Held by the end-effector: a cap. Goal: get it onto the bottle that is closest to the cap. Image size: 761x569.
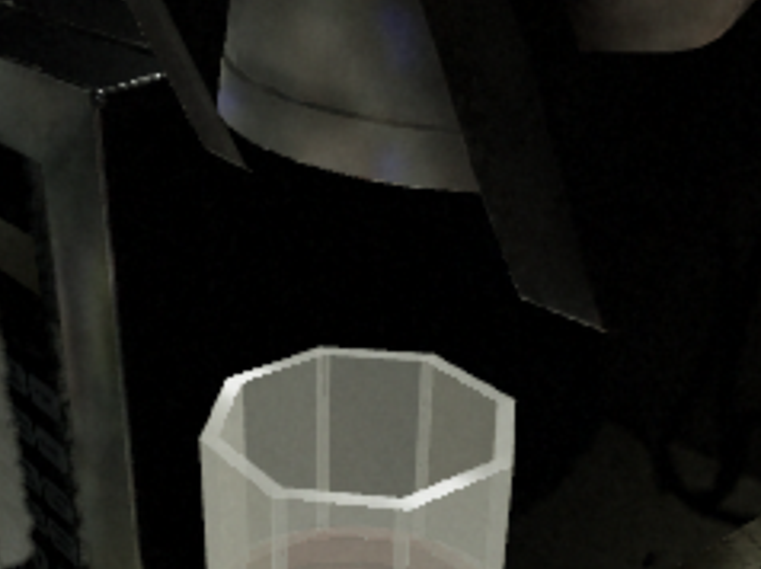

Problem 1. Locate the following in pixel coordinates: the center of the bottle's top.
(359, 418)
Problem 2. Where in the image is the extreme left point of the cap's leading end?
(215, 105)
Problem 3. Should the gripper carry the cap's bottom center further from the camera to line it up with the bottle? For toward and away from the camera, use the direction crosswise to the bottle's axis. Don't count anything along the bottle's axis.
no
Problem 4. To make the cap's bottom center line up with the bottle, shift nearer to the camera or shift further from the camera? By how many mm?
nearer, 9.6 mm
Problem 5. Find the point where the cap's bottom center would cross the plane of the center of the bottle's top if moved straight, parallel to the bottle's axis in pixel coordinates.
(404, 364)
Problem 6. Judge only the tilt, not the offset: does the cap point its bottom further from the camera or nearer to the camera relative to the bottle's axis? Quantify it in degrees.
nearer, 1.7°
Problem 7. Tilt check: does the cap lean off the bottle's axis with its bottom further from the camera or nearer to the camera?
nearer
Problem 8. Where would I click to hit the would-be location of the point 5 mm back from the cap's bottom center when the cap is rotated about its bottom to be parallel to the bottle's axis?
(415, 64)
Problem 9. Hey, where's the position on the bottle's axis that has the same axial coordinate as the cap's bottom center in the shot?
(363, 168)
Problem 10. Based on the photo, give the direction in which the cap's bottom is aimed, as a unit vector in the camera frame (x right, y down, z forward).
[-0.07, 0.87, 0.48]
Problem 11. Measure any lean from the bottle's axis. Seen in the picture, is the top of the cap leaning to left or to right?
right
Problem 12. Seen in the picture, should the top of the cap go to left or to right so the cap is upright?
left
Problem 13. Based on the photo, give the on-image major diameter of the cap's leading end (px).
399 px
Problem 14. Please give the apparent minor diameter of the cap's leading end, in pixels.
110 px
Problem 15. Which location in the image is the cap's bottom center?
(412, 128)
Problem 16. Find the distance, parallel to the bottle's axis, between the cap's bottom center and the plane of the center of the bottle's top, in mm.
21.2 mm
